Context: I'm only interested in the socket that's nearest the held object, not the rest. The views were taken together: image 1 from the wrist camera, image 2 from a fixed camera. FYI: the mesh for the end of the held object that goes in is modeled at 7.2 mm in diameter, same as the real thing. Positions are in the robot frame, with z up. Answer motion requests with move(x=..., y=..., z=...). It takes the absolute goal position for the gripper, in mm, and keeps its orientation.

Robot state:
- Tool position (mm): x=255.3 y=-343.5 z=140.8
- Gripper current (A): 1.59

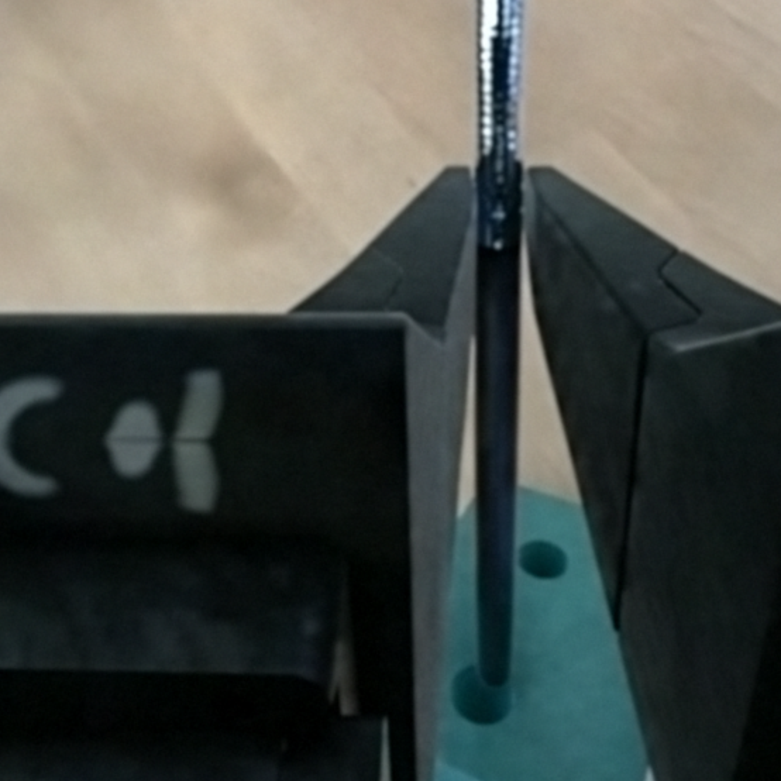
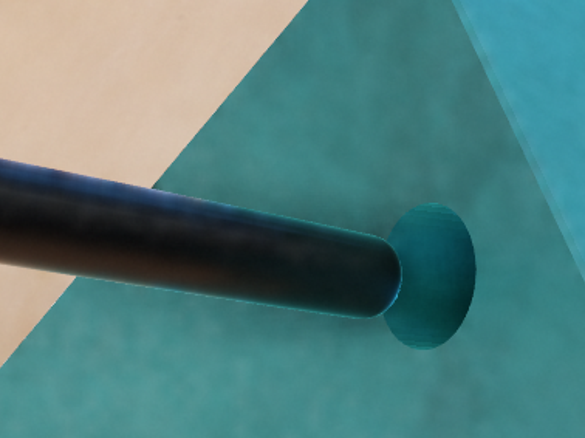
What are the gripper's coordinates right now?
x=255.3 y=-343.5 z=140.8
